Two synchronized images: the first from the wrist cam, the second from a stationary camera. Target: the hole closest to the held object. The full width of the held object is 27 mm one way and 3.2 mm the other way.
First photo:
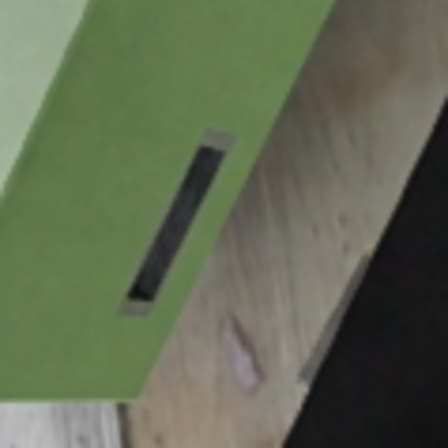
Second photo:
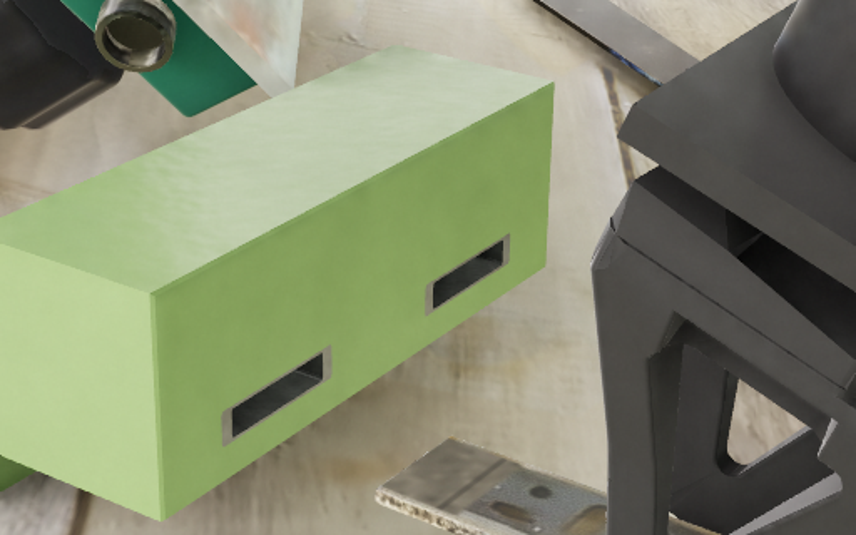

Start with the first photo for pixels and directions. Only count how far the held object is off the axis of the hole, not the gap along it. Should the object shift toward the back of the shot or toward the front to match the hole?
Toward the front

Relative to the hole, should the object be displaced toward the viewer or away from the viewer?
Toward the viewer

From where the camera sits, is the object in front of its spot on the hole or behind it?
behind

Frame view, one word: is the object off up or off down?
up

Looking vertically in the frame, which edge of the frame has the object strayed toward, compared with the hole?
The top edge
